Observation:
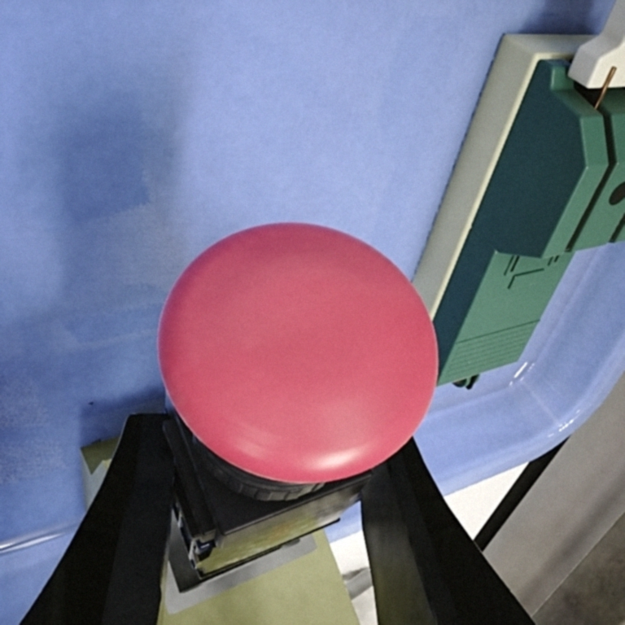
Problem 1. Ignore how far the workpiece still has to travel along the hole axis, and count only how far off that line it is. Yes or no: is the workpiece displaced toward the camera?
Yes

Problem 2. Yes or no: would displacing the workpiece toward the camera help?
No

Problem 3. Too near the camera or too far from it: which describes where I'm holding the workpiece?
Too near the camera.

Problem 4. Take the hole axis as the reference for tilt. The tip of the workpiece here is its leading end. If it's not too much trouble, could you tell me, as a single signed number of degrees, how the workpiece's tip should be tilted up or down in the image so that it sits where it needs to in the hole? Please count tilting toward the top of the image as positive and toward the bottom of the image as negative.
+11°

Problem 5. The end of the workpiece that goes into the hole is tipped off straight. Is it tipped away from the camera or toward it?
away

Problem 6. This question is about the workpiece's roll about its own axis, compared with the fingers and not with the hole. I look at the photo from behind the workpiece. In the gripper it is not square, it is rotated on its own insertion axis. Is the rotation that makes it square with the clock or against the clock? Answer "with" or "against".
with

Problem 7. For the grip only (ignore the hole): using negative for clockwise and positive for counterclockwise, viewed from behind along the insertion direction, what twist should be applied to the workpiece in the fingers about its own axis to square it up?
-21°

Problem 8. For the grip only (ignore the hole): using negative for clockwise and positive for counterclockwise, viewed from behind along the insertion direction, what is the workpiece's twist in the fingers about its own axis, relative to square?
21°
